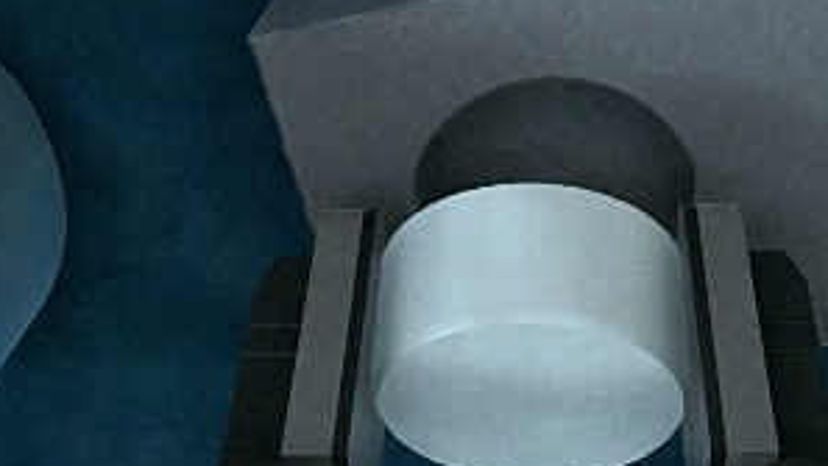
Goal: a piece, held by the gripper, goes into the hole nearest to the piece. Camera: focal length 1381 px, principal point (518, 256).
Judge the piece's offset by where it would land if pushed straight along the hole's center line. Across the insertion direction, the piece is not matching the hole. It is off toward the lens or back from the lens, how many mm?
Toward the lens, 1 mm.
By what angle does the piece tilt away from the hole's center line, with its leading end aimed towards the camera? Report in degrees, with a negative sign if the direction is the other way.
26
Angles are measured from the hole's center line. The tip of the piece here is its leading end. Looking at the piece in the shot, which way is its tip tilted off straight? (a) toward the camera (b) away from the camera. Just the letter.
a
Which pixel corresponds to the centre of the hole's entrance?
(554, 216)
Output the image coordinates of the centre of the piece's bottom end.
(532, 280)
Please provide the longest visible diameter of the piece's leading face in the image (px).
303
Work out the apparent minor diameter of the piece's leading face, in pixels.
178
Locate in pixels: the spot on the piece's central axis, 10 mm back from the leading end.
(531, 351)
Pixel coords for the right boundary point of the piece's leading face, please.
(684, 283)
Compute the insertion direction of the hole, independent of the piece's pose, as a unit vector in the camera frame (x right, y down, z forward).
[0.03, -0.46, 0.89]
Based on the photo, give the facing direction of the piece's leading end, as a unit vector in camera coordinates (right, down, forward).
[0.02, -0.80, 0.60]
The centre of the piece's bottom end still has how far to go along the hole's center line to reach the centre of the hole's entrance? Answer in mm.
19 mm
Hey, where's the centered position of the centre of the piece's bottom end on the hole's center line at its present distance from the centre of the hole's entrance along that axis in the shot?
(552, 285)
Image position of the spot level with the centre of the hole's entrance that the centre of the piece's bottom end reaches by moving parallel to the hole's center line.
(536, 210)
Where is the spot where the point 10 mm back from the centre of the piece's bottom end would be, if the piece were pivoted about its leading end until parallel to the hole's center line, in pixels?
(530, 322)
